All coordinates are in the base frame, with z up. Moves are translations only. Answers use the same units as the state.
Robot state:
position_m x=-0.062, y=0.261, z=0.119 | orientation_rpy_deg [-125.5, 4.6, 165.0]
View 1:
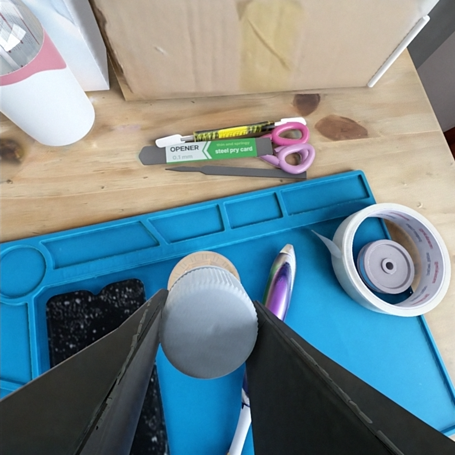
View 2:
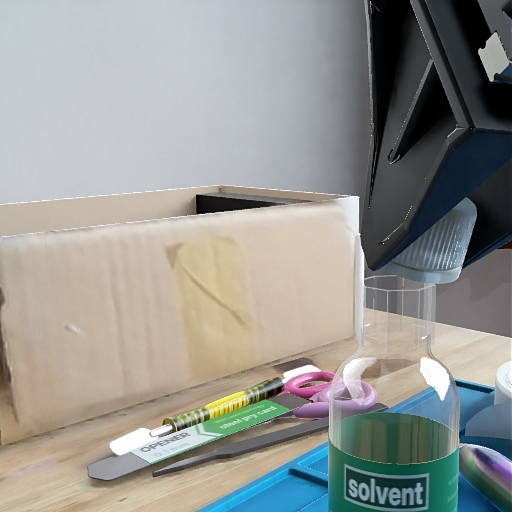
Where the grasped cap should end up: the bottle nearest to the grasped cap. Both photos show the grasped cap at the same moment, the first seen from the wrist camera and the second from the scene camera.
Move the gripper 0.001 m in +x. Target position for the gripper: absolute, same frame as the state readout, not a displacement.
x=-0.061, y=0.261, z=0.119
